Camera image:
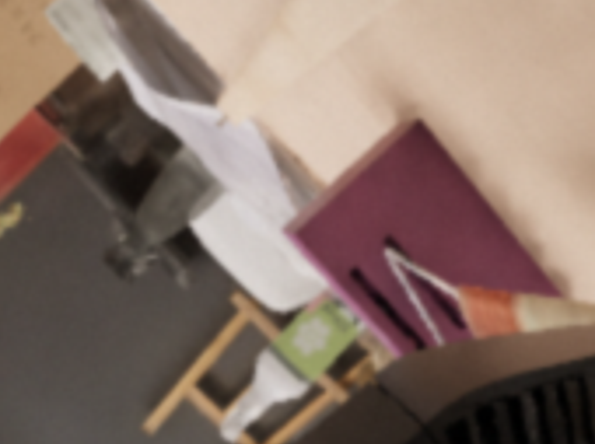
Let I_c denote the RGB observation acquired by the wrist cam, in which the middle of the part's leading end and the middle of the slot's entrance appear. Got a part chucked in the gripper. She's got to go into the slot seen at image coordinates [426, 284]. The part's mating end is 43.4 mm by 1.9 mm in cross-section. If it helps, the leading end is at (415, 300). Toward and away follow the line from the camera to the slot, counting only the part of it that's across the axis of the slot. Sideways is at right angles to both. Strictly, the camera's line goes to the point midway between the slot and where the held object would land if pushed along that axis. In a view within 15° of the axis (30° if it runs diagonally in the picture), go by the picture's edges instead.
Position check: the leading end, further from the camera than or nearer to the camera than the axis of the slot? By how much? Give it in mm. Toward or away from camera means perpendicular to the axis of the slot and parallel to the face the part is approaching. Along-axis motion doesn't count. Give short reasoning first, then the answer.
Leading end at (415, 300), slot at (426, 284)
Gap along the axis ≈ 4.0 mm
Pushed straight in, it lands at (411, 299)
Its miss has a component of 8.2 px nearer to the camera
Scale that way ≈ 2.65 px/mm
Offset = 8.2 / 2.65 = 3.1 mm
Final answer: nearer, 3.1 mm
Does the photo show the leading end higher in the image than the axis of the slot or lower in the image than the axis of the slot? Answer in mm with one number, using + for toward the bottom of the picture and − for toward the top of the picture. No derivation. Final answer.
6.8
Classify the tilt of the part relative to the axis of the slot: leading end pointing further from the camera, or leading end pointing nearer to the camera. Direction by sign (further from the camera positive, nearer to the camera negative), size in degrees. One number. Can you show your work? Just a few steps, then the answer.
Leading end at (415, 300)
50 mm back along its center line: (474, 315)
If it were straight, that would be at (477, 326)
The difference has a component of 5.9 px nearer to the camera
At about 3.13 px/mm, that's 5.9 / 3.13 = 1.9 mm
Its tail end leans asin(1.9 / 50) = 2° that way, so its leading end points further from the camera
Final answer: 2
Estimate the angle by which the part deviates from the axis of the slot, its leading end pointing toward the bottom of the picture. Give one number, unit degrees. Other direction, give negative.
3
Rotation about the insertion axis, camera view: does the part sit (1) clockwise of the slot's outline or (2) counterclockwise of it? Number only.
1
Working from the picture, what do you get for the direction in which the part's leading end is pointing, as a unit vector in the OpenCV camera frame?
[-0.41, 0.07, 0.91]
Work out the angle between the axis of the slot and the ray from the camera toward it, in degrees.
23°
